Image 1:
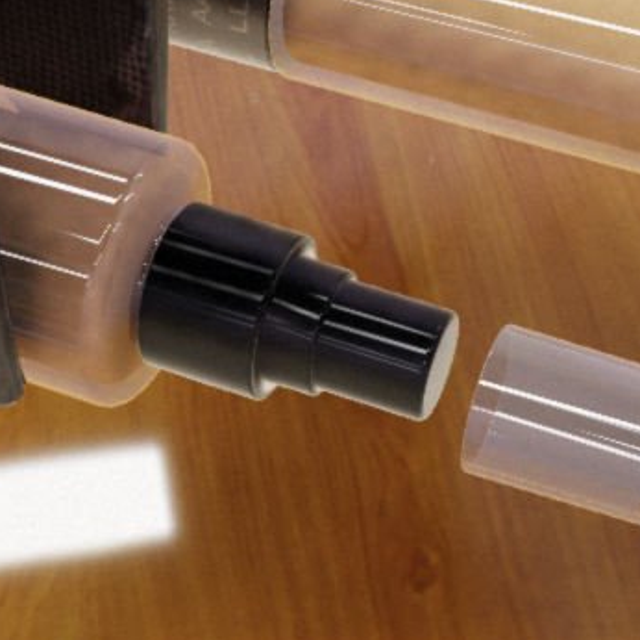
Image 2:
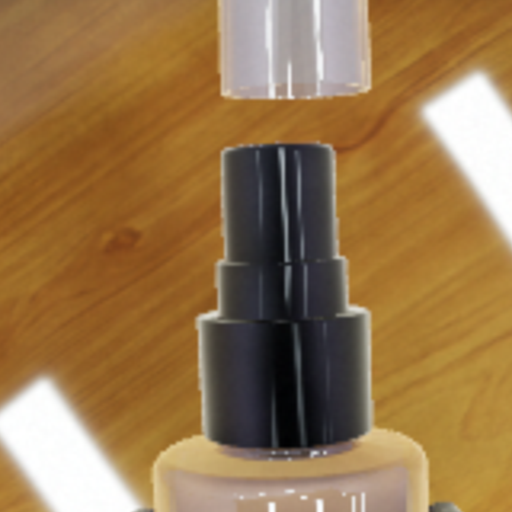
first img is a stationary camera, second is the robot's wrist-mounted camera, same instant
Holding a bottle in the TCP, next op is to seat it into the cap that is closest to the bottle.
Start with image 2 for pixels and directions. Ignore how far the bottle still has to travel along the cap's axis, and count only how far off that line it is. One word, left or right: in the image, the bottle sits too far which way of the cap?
left
